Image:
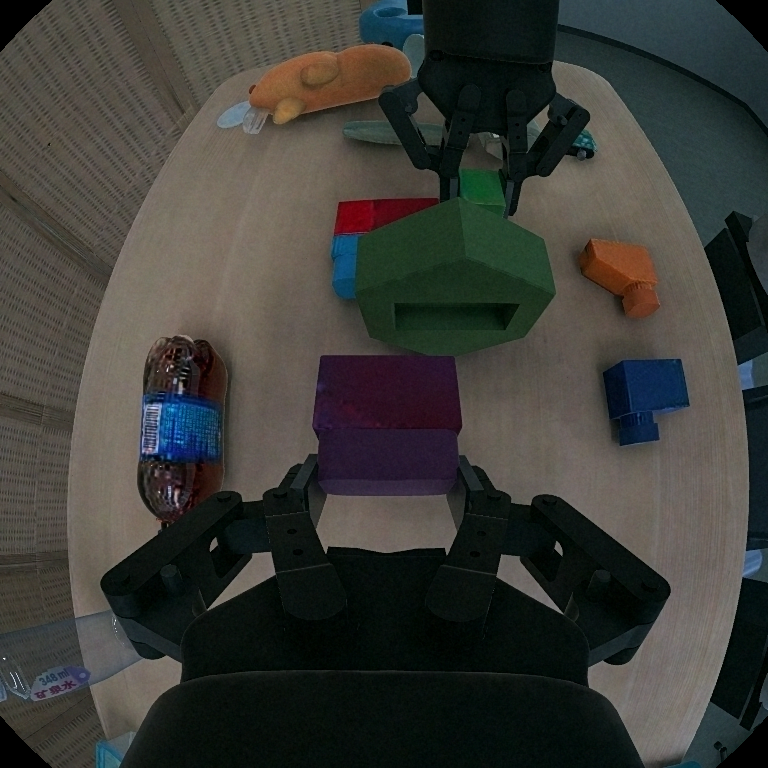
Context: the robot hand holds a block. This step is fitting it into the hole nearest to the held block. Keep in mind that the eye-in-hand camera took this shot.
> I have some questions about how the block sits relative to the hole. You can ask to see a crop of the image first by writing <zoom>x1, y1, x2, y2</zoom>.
<zoom>170, 170, 590, 590</zoom>
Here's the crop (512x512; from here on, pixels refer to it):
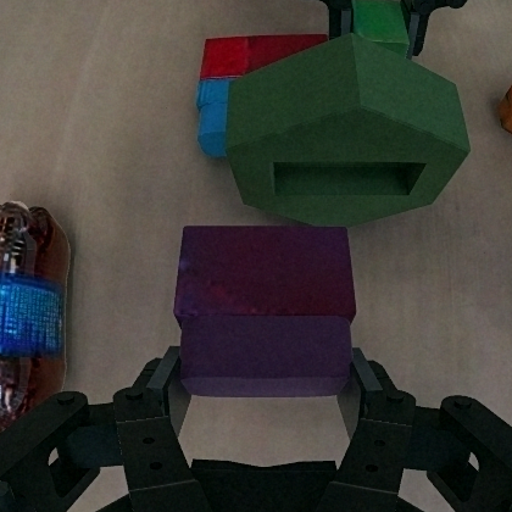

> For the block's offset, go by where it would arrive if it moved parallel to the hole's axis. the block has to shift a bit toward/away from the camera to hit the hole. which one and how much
away, 5 mm

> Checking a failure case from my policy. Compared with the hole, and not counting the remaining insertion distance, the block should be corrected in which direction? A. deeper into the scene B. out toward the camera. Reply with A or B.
A

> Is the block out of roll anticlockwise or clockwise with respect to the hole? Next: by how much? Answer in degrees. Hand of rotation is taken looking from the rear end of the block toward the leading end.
5 degrees clockwise

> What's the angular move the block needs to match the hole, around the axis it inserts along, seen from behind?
5 degrees counterclockwise

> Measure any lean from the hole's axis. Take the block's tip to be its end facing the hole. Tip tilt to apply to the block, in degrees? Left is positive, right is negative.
-3°

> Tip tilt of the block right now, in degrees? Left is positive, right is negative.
+3°

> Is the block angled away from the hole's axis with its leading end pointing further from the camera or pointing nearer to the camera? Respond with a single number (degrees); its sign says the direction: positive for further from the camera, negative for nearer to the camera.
+16

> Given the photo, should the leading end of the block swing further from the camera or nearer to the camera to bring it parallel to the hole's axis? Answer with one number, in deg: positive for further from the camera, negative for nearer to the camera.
-16

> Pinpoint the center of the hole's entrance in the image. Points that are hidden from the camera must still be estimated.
(345, 179)

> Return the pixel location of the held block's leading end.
(265, 247)

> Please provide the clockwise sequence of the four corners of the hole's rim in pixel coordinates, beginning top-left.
(268, 162), (427, 162), (408, 195), (273, 195)

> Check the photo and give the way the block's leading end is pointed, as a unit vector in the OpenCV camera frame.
[0.00, -0.86, 0.51]

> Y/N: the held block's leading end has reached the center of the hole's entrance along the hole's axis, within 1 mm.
No

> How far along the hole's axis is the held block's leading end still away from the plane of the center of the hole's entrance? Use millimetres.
32 mm

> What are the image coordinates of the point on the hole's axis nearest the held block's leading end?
(349, 249)

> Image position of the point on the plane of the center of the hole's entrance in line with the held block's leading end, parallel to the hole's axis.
(266, 176)

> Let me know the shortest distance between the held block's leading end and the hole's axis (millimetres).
35
